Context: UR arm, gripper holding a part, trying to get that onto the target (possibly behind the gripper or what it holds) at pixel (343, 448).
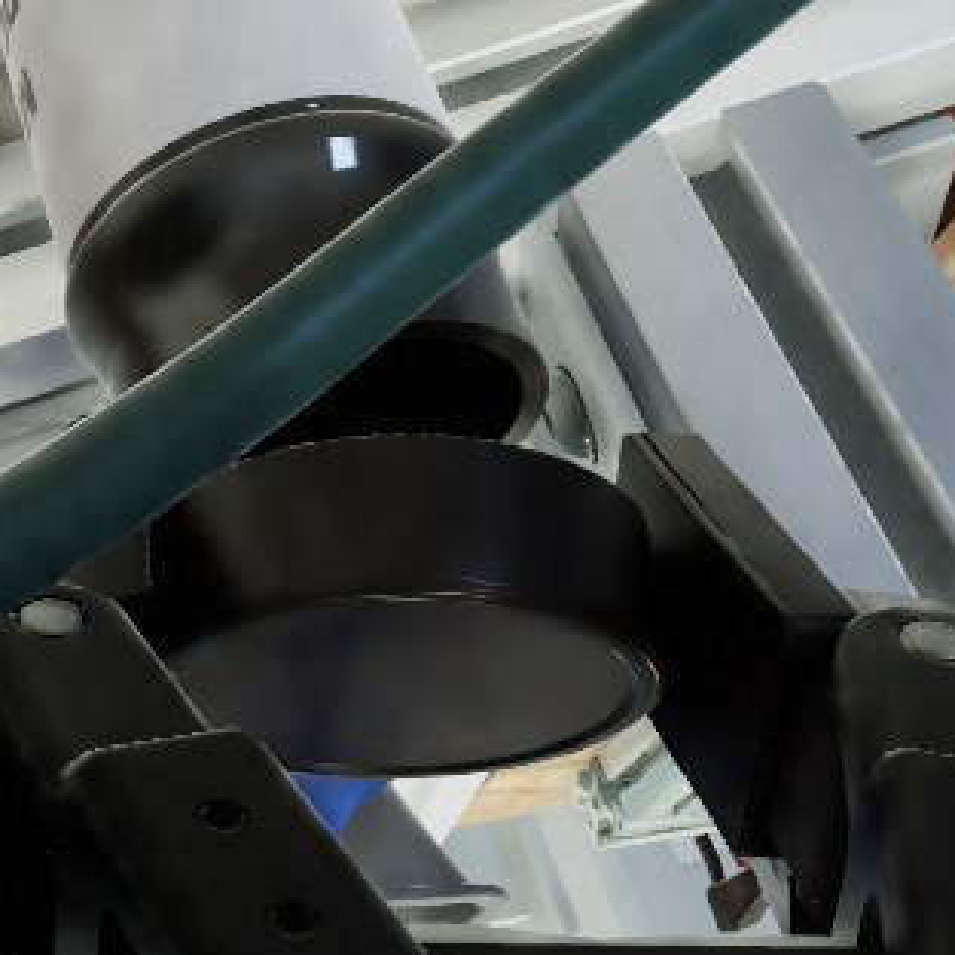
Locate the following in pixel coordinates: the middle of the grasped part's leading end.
x=386, y=553
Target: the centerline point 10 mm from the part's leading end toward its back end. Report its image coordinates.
x=393, y=656
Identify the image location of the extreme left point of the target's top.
x=142, y=517
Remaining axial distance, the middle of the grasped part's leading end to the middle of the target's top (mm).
12 mm
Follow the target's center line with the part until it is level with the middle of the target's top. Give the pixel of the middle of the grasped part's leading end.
x=347, y=445
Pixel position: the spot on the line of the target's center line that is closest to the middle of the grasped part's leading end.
x=382, y=555
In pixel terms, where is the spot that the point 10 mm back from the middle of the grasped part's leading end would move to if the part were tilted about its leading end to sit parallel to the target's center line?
x=423, y=652
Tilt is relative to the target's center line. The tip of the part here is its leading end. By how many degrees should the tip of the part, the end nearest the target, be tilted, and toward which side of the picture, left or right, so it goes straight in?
15° to the left
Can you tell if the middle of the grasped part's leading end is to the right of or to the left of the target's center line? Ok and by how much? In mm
0 mm
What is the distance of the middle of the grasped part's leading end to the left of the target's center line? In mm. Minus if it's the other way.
0
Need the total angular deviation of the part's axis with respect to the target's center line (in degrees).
15°
